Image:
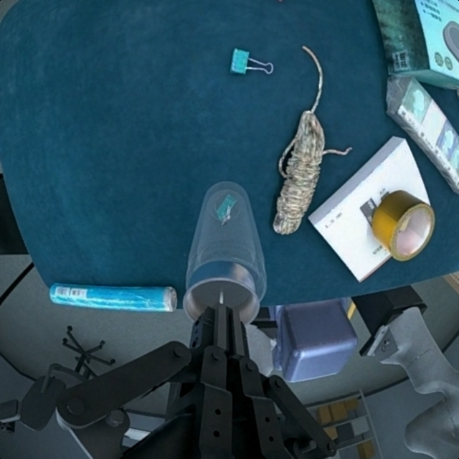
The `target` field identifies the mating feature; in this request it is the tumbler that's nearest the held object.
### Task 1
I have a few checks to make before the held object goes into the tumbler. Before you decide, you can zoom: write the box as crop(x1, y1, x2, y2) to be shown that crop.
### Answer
crop(130, 220, 290, 380)
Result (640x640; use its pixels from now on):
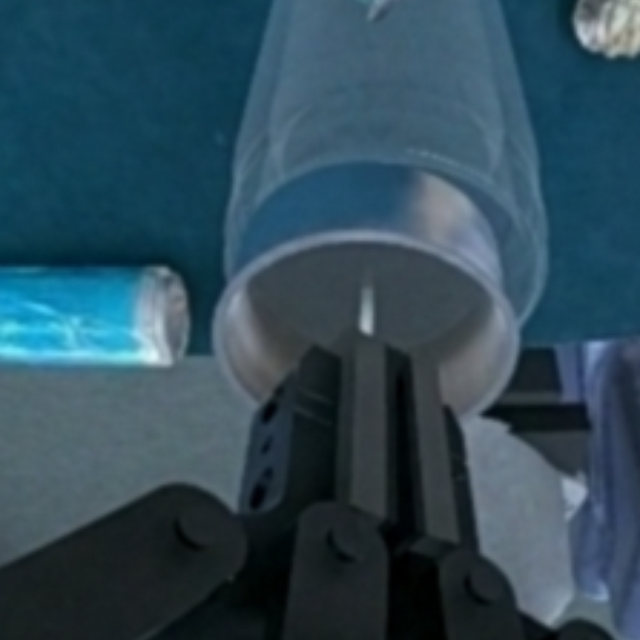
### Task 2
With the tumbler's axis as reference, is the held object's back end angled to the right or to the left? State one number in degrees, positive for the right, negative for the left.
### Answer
-1
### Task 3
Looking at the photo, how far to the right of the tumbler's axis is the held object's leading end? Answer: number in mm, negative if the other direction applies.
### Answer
-3.2
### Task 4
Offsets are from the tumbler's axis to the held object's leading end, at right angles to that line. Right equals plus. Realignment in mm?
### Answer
3.2 mm
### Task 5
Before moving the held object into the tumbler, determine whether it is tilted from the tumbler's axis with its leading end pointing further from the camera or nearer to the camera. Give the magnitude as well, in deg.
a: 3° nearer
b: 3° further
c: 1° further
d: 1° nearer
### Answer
b
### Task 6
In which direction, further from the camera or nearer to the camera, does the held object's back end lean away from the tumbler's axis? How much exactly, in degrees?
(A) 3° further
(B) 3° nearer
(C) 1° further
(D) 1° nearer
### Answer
B
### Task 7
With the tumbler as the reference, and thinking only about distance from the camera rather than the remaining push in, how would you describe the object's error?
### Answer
Closer to the camera than the target
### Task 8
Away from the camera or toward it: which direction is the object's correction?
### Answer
Away from the camera.
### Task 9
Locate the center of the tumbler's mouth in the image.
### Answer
x=386, y=280
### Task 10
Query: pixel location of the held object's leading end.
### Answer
x=368, y=269
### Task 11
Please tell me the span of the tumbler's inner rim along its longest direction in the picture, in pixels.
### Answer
285 px
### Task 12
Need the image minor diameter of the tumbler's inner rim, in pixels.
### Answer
205 px
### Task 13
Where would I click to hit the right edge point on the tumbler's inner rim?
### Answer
x=529, y=279
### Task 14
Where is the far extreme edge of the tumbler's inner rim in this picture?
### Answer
x=384, y=373
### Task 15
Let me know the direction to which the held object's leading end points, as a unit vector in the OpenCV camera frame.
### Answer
[0.00, -0.42, 0.91]
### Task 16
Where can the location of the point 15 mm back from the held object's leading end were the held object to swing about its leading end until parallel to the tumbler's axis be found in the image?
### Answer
x=367, y=328
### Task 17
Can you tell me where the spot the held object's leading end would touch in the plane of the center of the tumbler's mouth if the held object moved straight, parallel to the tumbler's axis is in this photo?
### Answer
x=368, y=259
